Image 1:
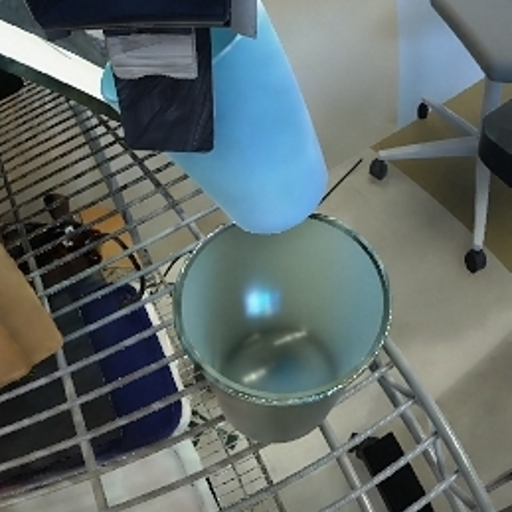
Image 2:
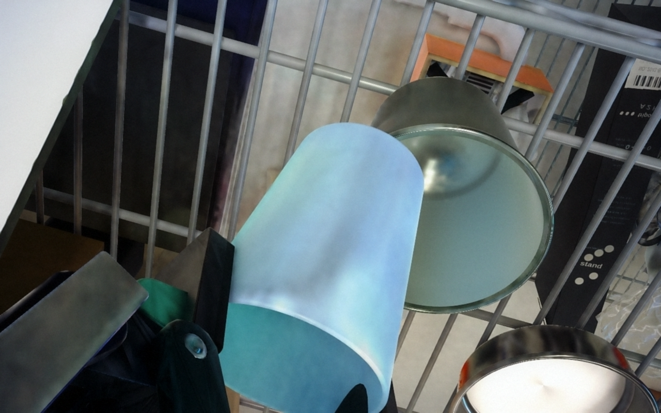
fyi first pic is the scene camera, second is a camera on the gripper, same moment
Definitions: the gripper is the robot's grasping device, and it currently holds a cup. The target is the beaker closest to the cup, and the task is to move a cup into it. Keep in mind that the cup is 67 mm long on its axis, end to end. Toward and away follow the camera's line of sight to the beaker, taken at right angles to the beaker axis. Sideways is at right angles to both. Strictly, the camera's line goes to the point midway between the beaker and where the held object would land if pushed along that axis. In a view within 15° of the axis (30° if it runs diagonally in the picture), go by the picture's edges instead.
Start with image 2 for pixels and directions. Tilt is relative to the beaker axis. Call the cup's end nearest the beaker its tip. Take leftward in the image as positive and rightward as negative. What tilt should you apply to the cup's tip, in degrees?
9°
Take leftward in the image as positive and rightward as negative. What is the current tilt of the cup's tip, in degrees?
-9°
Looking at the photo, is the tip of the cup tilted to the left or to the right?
To the right.
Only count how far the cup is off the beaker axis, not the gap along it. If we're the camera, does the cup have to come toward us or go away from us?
away from us
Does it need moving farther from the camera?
Yes.
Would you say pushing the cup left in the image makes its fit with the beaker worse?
Yes
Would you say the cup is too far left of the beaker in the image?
Yes
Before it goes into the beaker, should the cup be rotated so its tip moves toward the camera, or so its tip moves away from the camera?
It should be rotated so its tip moves away from the camera.
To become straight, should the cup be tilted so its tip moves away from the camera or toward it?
It should be tilted so its tip moves away from the camera.
